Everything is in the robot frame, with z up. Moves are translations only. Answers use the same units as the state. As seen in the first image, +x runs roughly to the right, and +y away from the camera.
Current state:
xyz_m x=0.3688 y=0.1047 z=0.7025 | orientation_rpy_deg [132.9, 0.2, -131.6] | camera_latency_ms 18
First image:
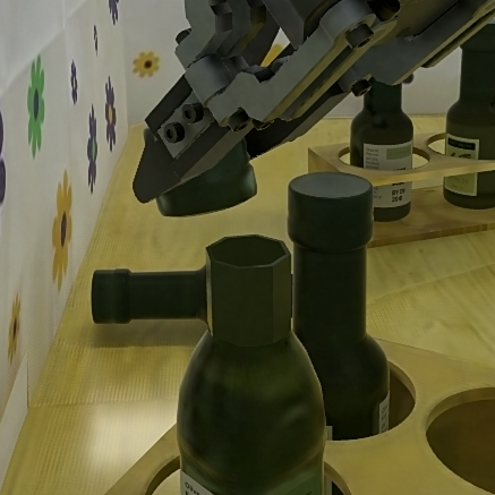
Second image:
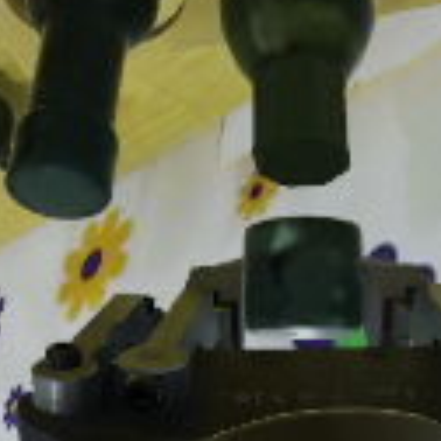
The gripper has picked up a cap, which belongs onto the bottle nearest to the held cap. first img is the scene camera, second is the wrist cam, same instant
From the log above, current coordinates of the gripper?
x=0.3688 y=0.1047 z=0.7025
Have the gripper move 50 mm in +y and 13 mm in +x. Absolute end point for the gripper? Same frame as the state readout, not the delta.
x=0.3818 y=0.1547 z=0.7025
